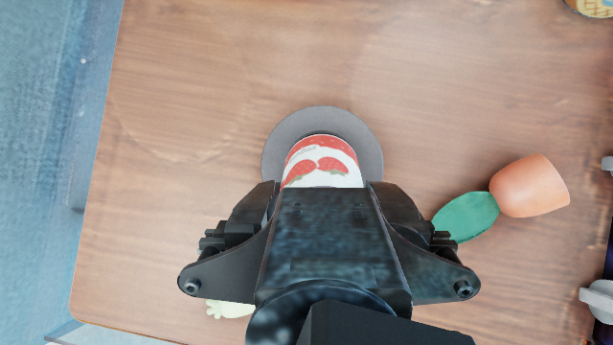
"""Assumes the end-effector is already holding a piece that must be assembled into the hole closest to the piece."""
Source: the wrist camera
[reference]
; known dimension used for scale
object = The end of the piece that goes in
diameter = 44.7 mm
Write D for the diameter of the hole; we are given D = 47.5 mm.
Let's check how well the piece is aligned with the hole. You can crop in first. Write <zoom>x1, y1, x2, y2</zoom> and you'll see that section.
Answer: <zoom>240, 90, 380, 230</zoom>
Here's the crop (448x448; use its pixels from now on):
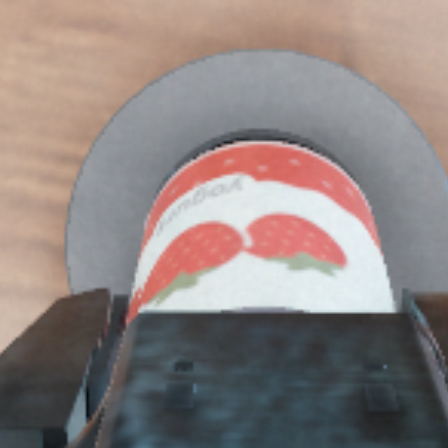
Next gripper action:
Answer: Swing the piece's back end 28.7° toward the top of the picture, pivoting on its leading end. Then push it straight in.
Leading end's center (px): (259, 245)
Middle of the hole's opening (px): (258, 245)
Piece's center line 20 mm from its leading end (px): (260, 299)
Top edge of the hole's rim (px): (259, 128)
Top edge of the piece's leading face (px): (260, 138)
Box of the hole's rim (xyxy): [143, 128, 376, 361]
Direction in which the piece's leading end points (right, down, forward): [0.03, -0.49, 0.87]
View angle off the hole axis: 0.9°
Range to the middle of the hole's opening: 20.9 cm
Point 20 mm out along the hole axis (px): (257, 244)
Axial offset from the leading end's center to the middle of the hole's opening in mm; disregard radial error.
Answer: Can't tell exactly from nearly end-on: about 4 to 26 mm. A side view would settle it.
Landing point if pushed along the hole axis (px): (260, 245)
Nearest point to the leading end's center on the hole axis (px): (258, 245)
